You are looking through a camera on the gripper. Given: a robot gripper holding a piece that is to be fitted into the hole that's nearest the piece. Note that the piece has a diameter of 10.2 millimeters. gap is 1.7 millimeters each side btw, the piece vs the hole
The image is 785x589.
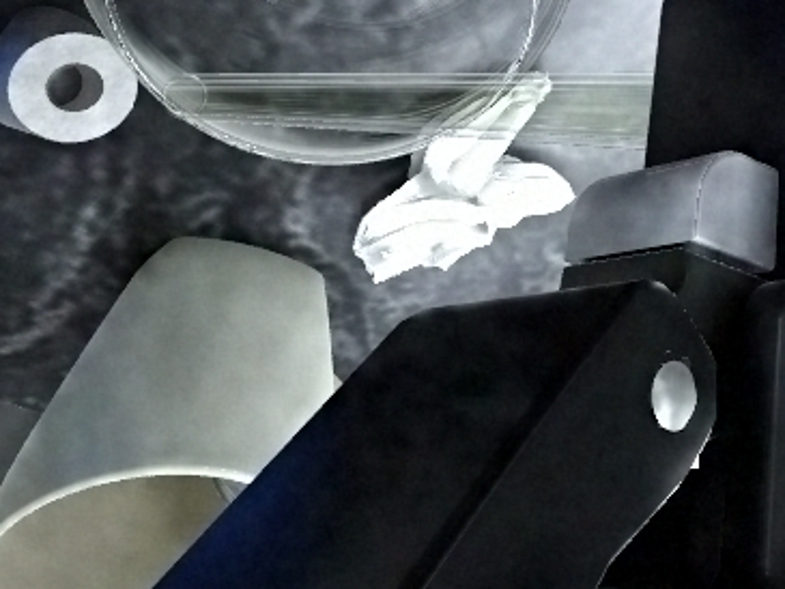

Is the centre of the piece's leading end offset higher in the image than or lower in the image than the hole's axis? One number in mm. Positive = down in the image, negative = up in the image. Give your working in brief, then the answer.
Leading end at [184, 96], hole at [75, 87]
Gap along the axis ≈ 74.4 mm
Pushed straight in, it lands at [77, 76]
Its miss has a component of 11.3 px up in the image
Scale that way ≈ 3.68 px/mm
Offset = 11.3 / 3.68 = 3.1 mm
=> -3.1
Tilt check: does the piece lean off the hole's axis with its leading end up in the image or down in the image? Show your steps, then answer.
Leading end at [184, 96]
50 mm back along its center line: [288, 99]
If it were straight, that would be at [286, 115]
The difference has a component of 15.9 px up in the image
At about 5.16 px/mm, that's 15.9 / 5.16 = 3.1 mm
Its tail end leans asin(3.1 / 50) = 4° that way, so its leading end points down in the image
=> Down
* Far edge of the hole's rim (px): [102, 92]
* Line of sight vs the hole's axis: 16°
